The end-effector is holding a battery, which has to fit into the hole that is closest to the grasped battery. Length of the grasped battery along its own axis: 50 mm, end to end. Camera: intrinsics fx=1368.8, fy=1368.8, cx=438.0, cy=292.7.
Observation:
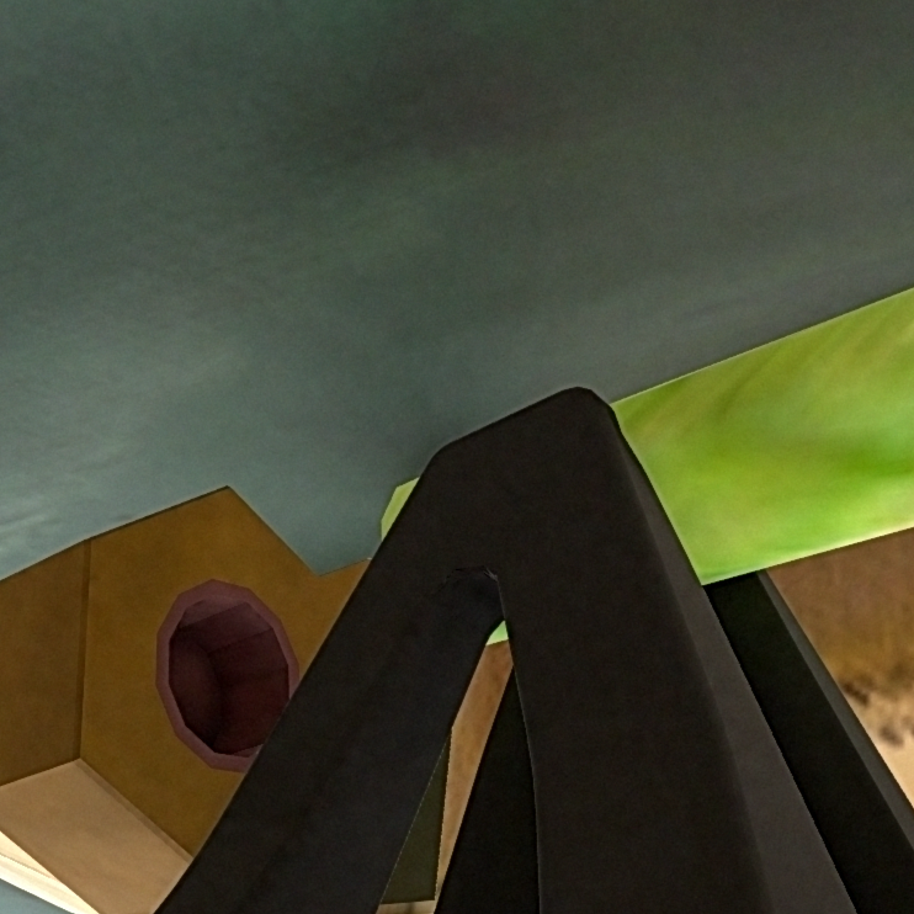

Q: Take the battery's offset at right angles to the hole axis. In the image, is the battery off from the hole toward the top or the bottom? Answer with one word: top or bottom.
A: top

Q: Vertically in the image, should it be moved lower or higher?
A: Lower

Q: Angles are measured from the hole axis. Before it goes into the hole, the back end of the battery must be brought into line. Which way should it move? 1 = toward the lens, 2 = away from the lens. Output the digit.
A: 2

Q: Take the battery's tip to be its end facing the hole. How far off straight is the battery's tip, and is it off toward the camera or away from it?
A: 2°, away from the camera

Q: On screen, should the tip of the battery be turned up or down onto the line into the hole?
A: down

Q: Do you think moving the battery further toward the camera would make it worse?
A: Yes

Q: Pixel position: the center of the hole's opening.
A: (231,674)

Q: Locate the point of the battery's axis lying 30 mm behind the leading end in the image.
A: (764,455)

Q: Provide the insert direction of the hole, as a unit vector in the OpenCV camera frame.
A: [-0.75, 0.39, 0.54]

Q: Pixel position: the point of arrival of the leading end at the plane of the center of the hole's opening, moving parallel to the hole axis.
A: (171,664)
